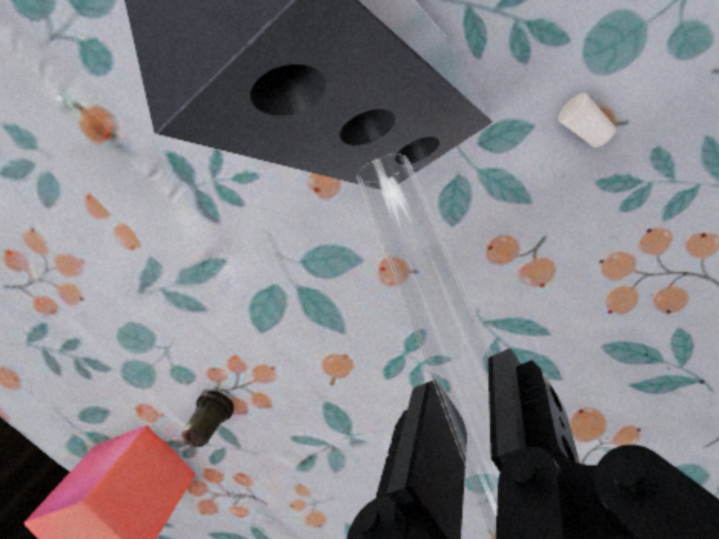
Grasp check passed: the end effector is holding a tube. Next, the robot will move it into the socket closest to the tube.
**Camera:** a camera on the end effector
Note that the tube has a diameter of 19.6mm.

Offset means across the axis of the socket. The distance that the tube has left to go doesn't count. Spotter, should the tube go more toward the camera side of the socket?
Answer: Yes

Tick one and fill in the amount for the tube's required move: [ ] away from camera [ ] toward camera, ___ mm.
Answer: Toward camera, 7.6 mm

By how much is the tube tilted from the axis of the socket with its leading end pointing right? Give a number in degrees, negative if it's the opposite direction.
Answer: 1

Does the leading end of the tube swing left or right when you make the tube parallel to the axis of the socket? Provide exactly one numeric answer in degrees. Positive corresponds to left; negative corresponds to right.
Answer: 1

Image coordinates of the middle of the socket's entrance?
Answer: (367, 128)

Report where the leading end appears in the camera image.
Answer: (382, 168)

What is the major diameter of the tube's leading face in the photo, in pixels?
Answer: 54 px

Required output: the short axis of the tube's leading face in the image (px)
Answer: 23 px

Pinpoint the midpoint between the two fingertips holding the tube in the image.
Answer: (477, 407)

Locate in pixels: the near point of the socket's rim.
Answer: (361, 113)

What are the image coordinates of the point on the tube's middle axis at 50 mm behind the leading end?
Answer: (435, 300)

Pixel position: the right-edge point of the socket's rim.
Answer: (394, 116)

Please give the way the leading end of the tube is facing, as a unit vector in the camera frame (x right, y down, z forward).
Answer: [-0.37, -0.87, 0.33]

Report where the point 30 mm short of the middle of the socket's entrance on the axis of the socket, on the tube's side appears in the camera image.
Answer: (399, 201)

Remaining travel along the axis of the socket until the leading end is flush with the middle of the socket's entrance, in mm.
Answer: 13.2 mm

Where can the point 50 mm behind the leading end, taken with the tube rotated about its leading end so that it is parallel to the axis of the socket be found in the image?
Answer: (439, 298)

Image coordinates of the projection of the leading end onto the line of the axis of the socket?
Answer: (381, 159)

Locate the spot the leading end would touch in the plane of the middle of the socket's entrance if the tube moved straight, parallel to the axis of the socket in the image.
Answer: (369, 138)
